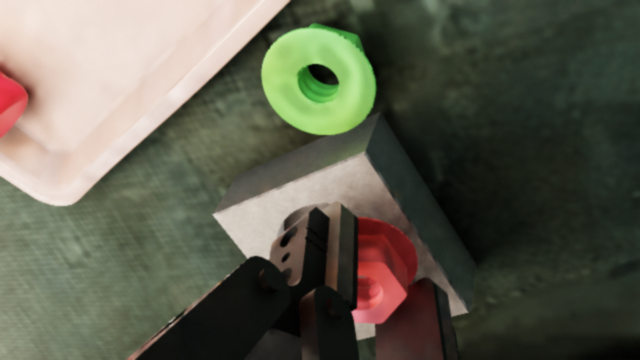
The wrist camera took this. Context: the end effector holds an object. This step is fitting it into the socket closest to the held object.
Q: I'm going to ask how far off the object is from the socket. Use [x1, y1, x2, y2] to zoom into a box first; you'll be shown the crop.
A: [170, 10, 520, 360]
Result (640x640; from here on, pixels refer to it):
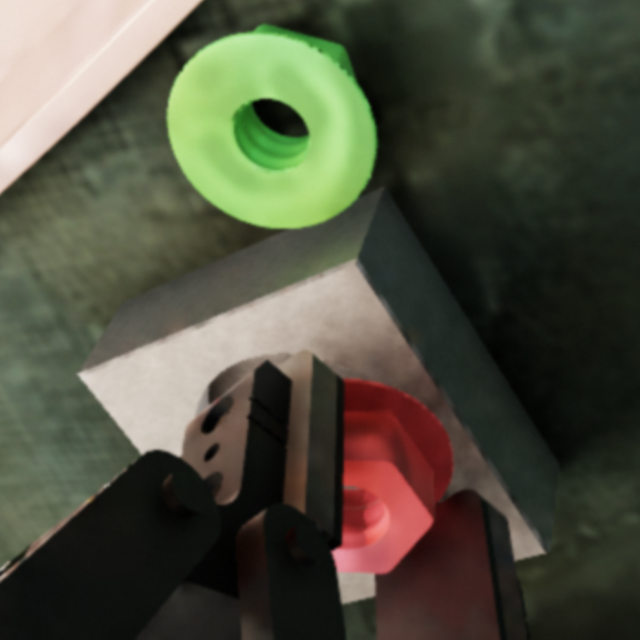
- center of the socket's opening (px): (304, 447)
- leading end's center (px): (347, 459)
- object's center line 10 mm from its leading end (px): (345, 503)
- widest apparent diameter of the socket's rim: 231 px
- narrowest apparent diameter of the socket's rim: 168 px
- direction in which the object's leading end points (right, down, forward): [0.08, -0.57, 0.81]
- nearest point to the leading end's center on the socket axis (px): (291, 484)
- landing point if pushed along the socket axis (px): (359, 421)
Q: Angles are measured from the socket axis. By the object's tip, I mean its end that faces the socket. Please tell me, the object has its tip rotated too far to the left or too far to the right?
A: Too far to the left.
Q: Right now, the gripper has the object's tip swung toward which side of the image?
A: Left
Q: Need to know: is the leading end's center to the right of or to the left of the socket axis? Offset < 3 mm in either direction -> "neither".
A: right
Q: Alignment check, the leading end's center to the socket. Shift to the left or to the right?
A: left
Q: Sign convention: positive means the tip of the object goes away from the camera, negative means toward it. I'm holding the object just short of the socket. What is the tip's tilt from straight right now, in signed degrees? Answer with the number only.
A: 2
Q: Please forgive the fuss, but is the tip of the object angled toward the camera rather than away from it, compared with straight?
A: No
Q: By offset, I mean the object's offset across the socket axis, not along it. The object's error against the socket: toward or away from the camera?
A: Toward
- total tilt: 10°
